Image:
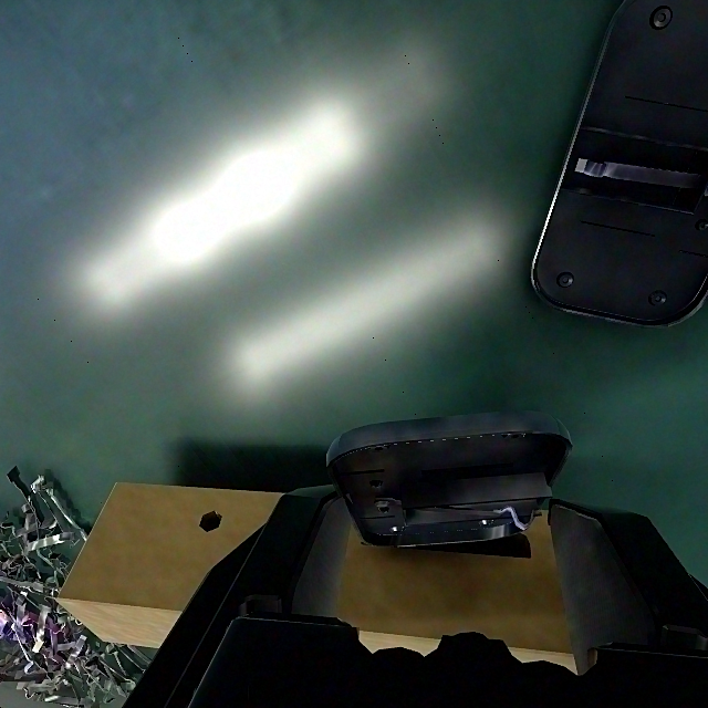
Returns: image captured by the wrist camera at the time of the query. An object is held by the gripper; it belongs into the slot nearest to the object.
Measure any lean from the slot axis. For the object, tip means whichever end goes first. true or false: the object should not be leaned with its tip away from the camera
true

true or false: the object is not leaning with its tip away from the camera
false

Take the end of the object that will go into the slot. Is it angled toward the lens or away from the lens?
Away from the lens

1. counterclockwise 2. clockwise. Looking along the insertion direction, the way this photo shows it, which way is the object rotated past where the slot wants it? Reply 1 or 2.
1

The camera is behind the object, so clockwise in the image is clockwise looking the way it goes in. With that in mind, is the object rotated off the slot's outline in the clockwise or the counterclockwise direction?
It's rotated off in the counterclockwise direction.

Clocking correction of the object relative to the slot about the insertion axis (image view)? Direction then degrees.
CW 9.0 deg

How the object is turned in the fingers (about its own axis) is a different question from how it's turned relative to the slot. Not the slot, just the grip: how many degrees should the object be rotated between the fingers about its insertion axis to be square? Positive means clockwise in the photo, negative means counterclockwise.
7.8°

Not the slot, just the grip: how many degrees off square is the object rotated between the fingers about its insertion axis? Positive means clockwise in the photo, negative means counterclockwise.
-7.8°
